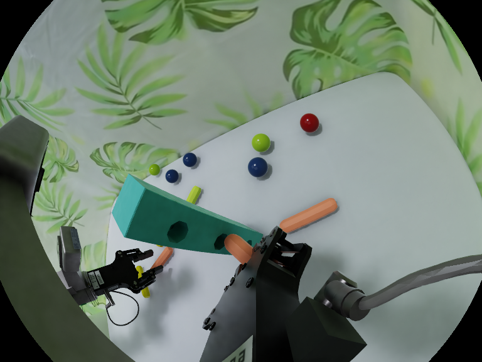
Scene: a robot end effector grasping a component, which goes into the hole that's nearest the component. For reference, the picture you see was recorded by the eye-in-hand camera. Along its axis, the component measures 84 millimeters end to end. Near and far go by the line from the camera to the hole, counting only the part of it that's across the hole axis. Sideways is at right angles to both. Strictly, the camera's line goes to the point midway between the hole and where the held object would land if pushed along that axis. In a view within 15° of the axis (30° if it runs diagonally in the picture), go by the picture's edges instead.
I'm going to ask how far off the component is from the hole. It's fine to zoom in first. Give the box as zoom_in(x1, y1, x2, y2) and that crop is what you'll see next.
zoom_in(180, 190, 280, 290)
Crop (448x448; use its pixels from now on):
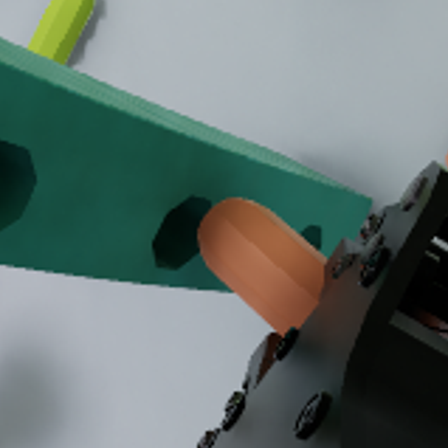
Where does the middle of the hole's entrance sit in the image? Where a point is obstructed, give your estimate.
[183, 233]
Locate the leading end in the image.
[218, 219]
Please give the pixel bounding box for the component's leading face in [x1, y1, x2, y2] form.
[194, 194, 242, 244]
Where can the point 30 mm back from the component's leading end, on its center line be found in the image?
[306, 298]
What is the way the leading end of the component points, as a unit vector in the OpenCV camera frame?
[-0.68, -0.43, 0.59]
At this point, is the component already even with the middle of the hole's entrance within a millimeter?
no
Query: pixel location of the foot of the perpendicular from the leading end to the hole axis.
[199, 244]
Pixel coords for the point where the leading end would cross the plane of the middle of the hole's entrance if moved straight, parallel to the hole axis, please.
[202, 209]
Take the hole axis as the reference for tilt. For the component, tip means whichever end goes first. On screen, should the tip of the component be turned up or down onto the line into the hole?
down
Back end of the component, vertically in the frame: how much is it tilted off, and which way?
10°, down
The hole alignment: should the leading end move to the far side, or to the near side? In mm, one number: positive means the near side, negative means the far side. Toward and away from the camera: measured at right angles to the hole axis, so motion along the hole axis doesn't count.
1.2
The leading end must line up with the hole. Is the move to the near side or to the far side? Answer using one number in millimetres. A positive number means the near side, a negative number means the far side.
1.2
